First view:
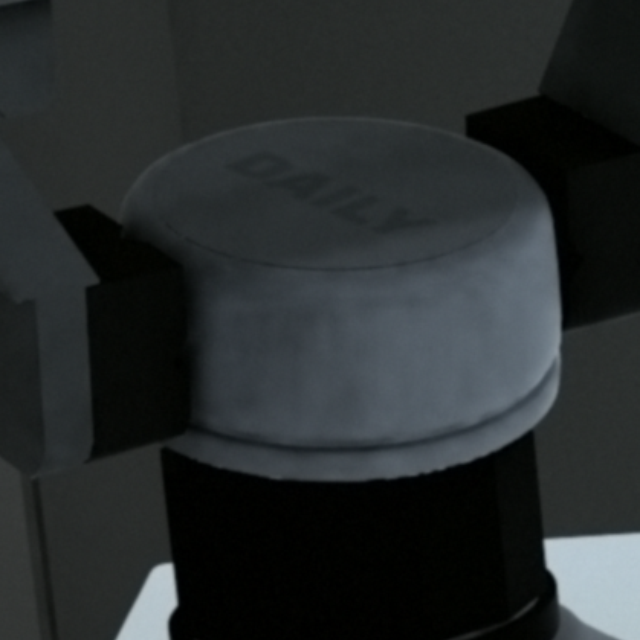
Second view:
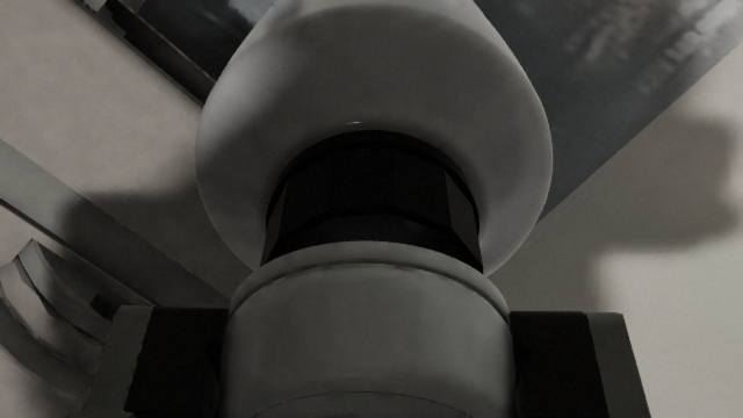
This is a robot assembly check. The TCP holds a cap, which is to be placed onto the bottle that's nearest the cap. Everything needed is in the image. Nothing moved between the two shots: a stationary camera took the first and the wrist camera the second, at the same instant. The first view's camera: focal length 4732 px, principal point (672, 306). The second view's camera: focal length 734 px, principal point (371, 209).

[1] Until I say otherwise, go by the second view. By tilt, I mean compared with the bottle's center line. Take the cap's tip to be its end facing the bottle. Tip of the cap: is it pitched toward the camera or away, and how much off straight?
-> Toward, 13°
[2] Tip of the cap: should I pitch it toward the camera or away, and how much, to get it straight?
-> Away, 13°
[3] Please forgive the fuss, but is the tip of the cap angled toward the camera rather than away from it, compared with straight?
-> Yes
